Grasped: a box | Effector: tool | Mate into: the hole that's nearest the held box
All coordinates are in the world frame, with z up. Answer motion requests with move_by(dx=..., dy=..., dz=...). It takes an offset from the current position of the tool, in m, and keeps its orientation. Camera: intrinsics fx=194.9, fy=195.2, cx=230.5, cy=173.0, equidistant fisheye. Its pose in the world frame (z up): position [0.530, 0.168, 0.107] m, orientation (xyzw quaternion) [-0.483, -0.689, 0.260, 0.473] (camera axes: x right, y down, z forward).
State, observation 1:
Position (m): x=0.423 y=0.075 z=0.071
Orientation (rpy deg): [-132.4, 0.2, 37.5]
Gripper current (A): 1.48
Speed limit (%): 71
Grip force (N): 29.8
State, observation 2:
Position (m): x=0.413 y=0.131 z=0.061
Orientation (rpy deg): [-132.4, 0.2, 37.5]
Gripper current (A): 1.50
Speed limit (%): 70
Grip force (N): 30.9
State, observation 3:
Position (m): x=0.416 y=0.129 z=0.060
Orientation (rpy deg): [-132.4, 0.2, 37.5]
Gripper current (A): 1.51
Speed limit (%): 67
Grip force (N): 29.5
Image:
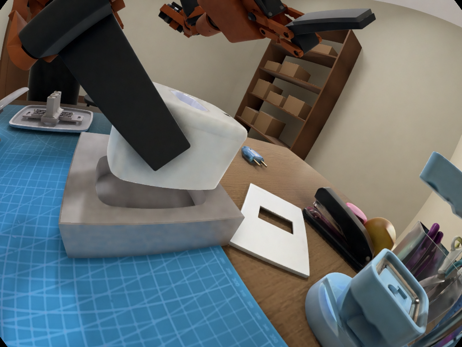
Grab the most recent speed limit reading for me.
67%
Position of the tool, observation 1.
x=0.423 y=0.075 z=0.071
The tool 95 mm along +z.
move_by(dx=0.000, dy=0.000, dz=0.095)
